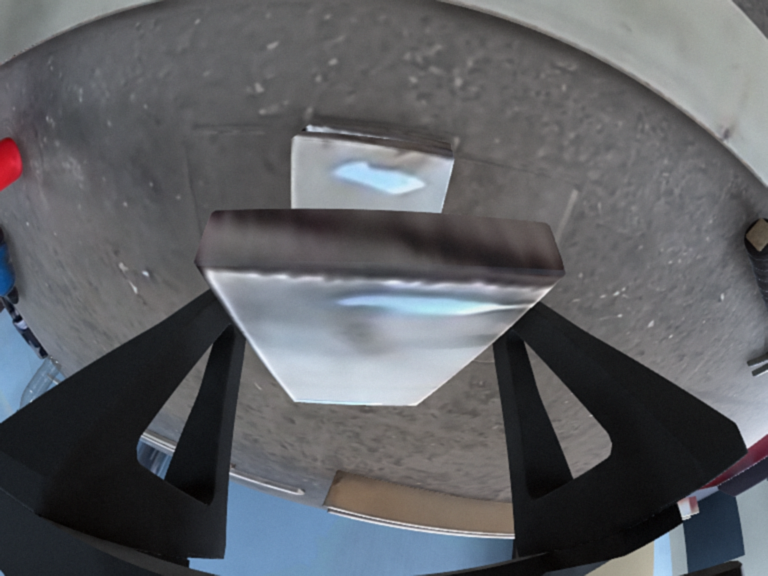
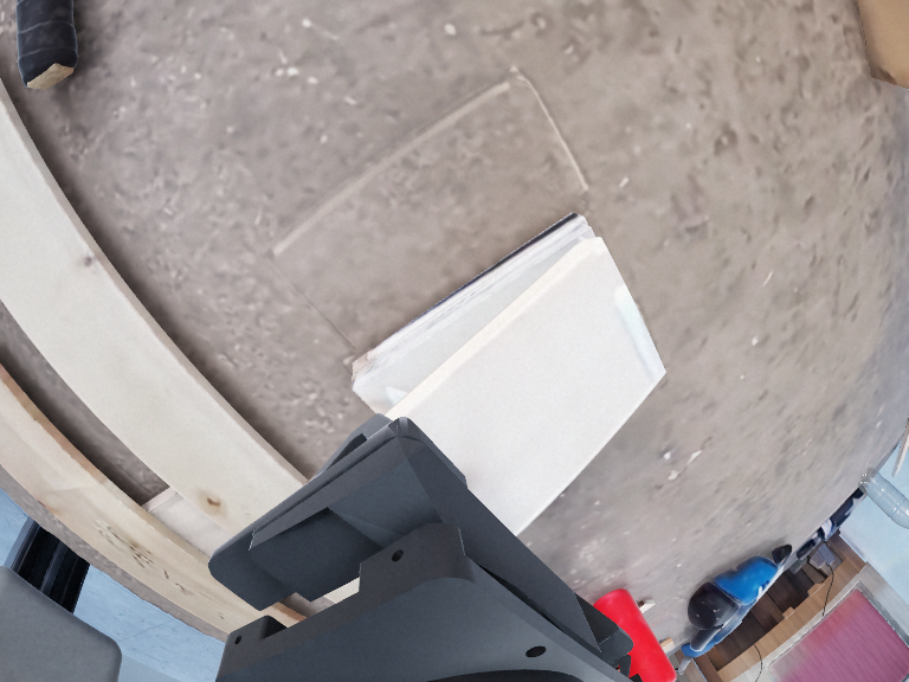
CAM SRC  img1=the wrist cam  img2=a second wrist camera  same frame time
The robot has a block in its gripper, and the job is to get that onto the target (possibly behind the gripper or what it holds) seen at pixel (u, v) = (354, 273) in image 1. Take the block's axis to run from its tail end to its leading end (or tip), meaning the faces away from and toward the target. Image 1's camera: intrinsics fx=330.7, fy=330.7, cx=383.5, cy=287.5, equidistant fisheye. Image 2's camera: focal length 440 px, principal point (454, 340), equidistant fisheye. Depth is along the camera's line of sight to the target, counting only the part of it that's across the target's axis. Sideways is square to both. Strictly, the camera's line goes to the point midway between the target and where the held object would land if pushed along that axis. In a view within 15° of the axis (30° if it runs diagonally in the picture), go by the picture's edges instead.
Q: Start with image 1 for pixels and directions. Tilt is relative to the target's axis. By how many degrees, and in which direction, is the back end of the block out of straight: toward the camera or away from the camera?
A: 16.7°, away from the camera

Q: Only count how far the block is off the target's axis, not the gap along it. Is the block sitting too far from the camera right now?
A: No

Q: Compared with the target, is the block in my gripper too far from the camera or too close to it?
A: It's too close to the camera.

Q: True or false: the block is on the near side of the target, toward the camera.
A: True

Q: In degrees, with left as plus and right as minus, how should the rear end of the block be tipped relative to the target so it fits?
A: +13.8°

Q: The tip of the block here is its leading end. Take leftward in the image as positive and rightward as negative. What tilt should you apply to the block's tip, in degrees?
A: -13.8°

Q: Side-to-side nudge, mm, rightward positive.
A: -12.9 mm

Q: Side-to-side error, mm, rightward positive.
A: 12.9 mm
